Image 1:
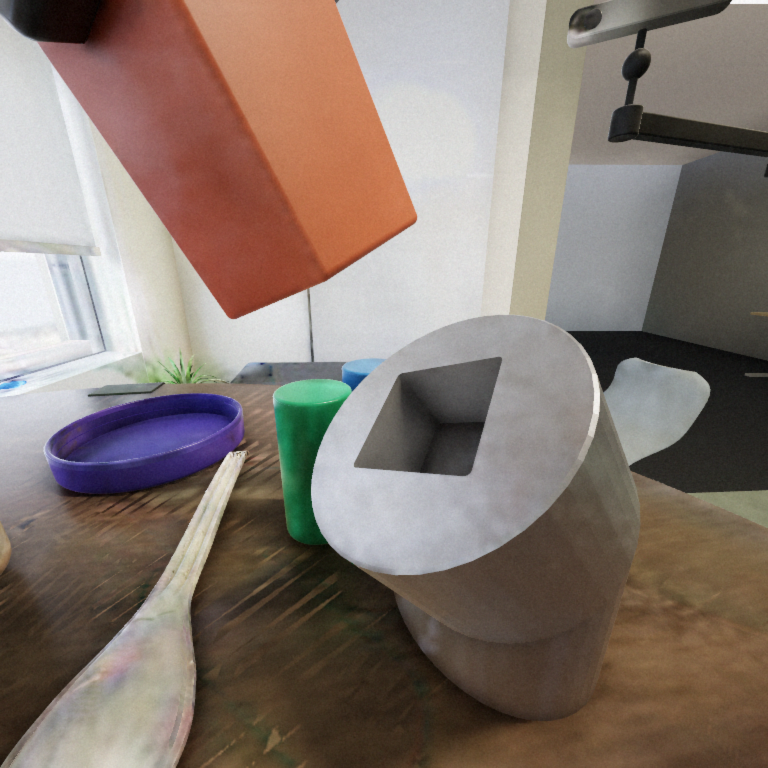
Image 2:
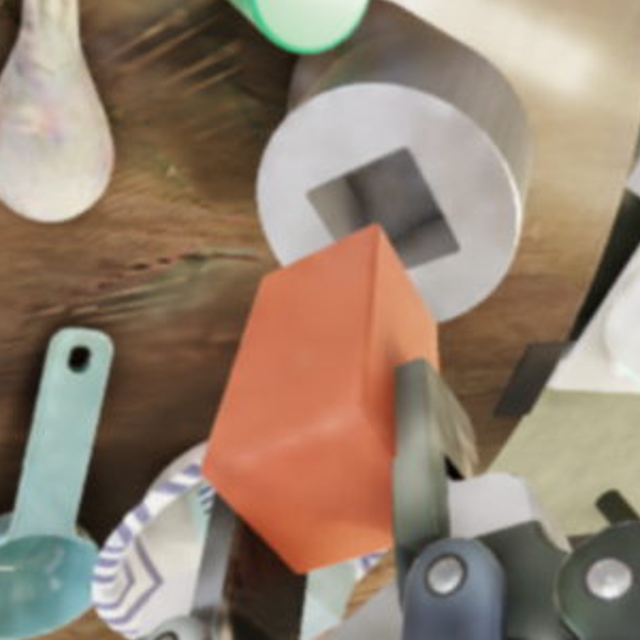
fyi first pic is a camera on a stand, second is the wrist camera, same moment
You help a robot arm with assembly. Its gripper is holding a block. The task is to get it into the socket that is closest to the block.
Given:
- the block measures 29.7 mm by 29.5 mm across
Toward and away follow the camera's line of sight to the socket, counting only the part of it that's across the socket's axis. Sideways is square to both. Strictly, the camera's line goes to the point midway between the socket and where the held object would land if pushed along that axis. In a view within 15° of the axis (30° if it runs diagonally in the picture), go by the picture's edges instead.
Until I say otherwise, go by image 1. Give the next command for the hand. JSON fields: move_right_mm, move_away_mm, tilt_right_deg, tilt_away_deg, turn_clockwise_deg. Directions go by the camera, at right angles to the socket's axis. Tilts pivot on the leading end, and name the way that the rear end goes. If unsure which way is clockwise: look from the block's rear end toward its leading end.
{"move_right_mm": -1.4, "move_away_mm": -2.6, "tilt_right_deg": -10, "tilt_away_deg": -6, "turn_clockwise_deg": -1}
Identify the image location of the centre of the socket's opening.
x=425, y=412
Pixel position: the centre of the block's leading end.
x=324, y=271
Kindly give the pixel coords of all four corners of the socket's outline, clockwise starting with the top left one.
x=399, y=373, x=503, y=355, x=469, y=476, x=351, y=467
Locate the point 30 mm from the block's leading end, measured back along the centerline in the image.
x=227, y=89
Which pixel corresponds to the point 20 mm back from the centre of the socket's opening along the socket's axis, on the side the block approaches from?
x=379, y=354
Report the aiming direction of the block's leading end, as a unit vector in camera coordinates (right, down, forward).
[0.43, 0.81, 0.41]
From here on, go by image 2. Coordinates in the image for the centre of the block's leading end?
x=350, y=300
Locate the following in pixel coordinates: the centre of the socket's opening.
x=382, y=221
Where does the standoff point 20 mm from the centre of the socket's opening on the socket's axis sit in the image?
x=364, y=261
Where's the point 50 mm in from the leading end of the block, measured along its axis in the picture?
x=329, y=461
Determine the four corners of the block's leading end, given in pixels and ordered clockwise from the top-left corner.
x=260, y=275, x=378, y=219, x=438, y=325, x=327, y=369
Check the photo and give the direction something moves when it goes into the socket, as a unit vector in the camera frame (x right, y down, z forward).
[0.26, -0.65, 0.72]
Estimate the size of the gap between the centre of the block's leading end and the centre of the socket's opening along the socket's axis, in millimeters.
39.6 mm
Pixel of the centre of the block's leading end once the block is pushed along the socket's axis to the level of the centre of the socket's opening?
x=390, y=214
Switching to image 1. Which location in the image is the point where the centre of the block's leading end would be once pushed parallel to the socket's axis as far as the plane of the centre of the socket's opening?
x=426, y=404
